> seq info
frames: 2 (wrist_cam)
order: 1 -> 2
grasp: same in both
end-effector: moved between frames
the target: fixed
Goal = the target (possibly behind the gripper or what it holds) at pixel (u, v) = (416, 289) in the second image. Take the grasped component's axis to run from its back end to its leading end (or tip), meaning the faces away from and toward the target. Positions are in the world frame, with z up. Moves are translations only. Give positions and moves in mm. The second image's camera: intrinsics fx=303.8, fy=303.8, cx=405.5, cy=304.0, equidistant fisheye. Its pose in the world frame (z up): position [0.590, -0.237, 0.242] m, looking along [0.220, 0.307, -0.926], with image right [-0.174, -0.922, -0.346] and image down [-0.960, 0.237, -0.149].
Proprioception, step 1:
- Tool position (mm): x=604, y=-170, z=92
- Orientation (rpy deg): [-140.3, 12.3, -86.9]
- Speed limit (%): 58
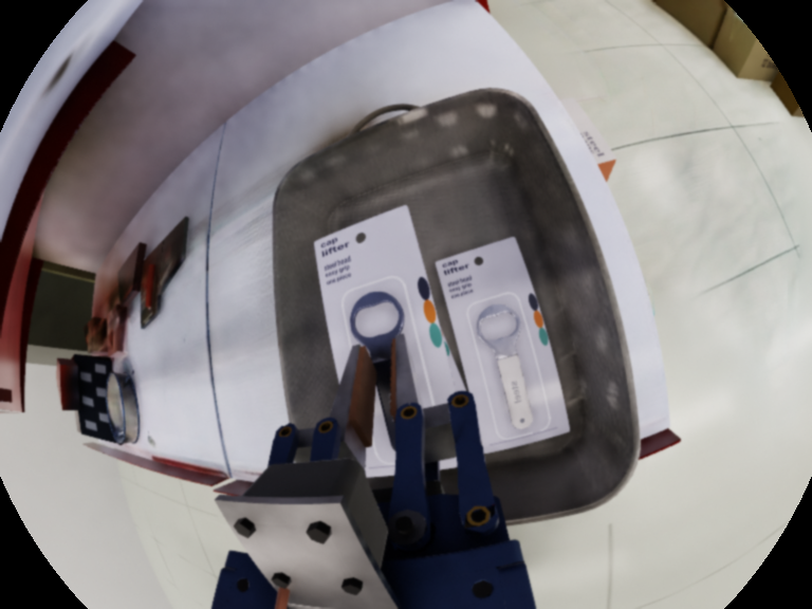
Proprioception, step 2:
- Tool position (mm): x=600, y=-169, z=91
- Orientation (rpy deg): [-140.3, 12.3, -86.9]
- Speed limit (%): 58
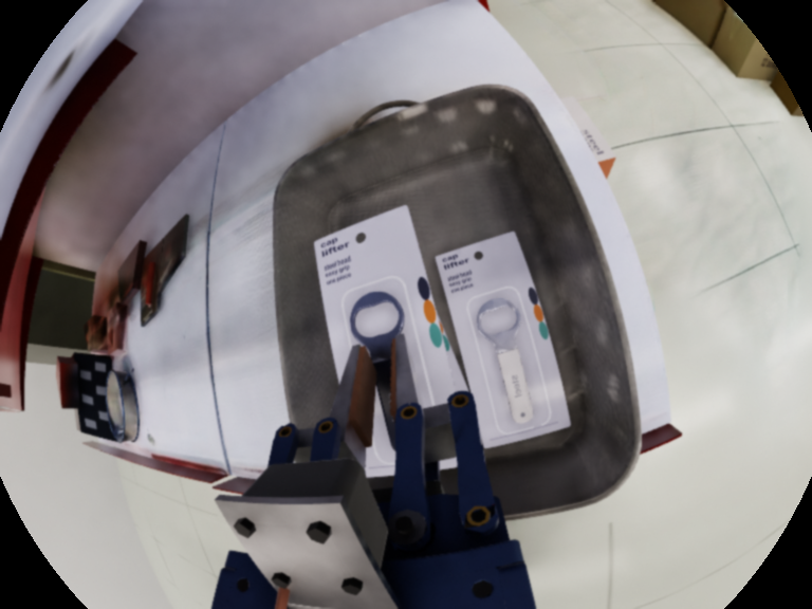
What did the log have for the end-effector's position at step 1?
x=604, y=-170, z=92
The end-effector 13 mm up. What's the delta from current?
x=0, y=0, z=13
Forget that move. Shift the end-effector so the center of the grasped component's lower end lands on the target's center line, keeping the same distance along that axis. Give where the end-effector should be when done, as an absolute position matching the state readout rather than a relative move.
x=630, y=-191, z=91
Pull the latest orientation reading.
[-140.3, 12.3, -86.9]
